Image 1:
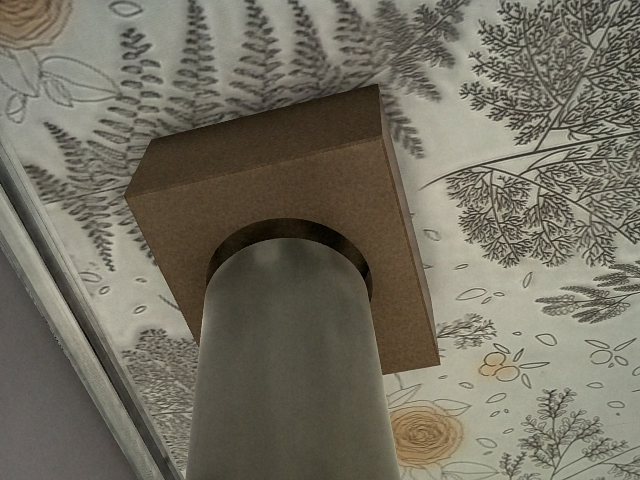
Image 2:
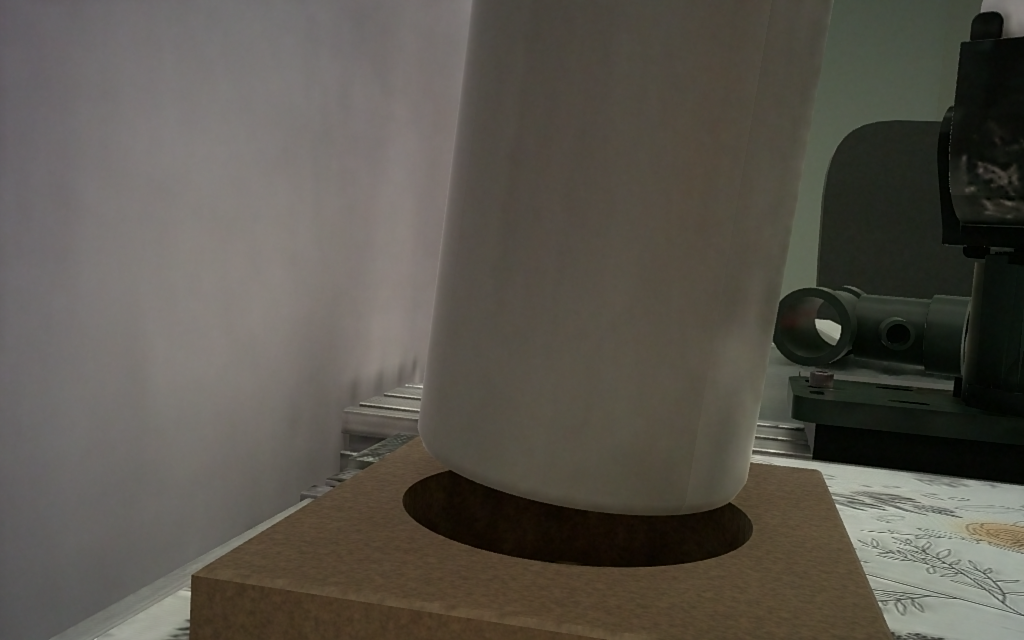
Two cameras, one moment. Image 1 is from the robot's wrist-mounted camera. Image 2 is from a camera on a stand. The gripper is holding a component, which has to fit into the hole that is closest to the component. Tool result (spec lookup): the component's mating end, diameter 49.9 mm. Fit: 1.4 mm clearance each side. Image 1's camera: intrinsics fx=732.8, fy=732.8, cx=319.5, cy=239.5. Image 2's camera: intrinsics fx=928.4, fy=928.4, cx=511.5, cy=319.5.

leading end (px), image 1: (286, 301)
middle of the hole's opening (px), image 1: (289, 288)
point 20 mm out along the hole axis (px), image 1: (284, 330)
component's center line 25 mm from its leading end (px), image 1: (288, 359)
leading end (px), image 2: (578, 456)
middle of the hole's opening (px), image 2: (575, 505)
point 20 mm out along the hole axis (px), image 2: (584, 376)
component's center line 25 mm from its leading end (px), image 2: (603, 295)
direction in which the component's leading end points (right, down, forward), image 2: [-0.14, 0.98, 0.14]
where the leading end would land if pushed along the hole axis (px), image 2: (575, 504)
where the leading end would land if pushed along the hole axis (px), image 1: (288, 286)

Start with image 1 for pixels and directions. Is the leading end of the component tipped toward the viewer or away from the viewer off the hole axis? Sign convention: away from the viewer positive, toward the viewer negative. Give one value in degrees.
0

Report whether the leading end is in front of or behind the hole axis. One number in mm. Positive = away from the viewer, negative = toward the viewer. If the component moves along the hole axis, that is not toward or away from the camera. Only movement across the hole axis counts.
-0.5
